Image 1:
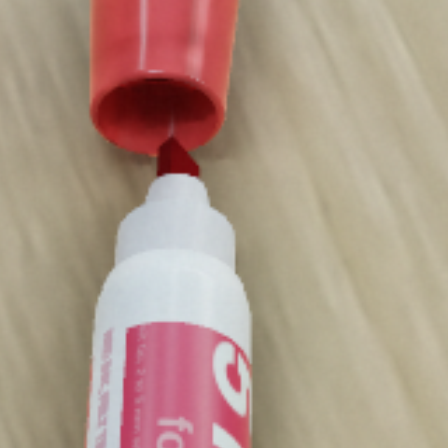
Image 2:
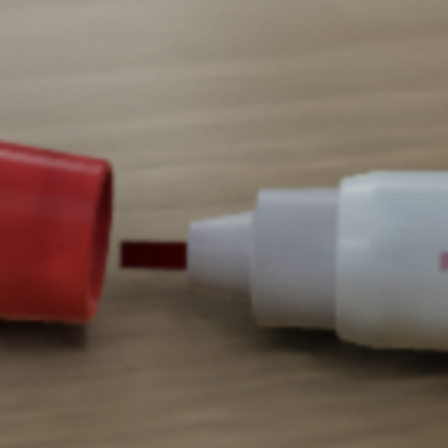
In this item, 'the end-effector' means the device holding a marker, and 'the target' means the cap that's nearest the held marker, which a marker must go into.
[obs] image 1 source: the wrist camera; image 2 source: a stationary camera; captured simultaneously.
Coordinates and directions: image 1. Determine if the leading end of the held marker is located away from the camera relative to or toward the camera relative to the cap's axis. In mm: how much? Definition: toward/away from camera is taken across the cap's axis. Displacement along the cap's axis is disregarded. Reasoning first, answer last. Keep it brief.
Image 1: leading end at [173, 145], cap at [156, 116]
Image 2: leading end at [121, 254], cap at [100, 241]
Let g be the gap along the axis, d the offset away from image 1's camera, and s the offset to the right in image 1
s ≈ 2.1 mm
In image 1 it looks 3.1 mm out along the axis: 0.79 g + 0.61 d = 3.1
In image 2 it looks 0.9 mm across the axis (down is positive): 0.79 d - 0.61 s = 0.9
Solving: g = 1.8 mm, d = 2.8 mm
So: Away, 2.8 mm

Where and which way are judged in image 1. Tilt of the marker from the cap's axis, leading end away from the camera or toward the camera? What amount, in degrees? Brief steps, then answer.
If it were straight, the marker would be seen about 53° from end-on
It's seen about 47° from end-on
Its rear end leans 53 - 47 = 6° toward the camera, so its leading end points away from the camera
So: Away, 6°

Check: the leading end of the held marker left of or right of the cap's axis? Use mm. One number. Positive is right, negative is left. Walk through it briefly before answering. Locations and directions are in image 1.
Leading end at [173, 145], cap at [156, 116]
Gap along the axis ≈ 1.8 mm
Pushed straight in, it lands at [174, 132]
Its miss has a component of 19.1 px right
Scale that way ≈ 8.96 px/mm
Offset = 19.1 / 8.96 = 2.1 mm
So: 2.1
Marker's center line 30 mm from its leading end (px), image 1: [164, 361]
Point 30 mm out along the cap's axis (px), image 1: [141, 349]
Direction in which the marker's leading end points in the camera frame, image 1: [0.05, -0.86, 0.51]
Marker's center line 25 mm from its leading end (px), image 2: [387, 259]
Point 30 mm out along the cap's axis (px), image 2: [423, 278]
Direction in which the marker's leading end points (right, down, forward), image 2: [-0.99, -0.02, 0.14]
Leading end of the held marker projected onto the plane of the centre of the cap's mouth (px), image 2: [103, 252]
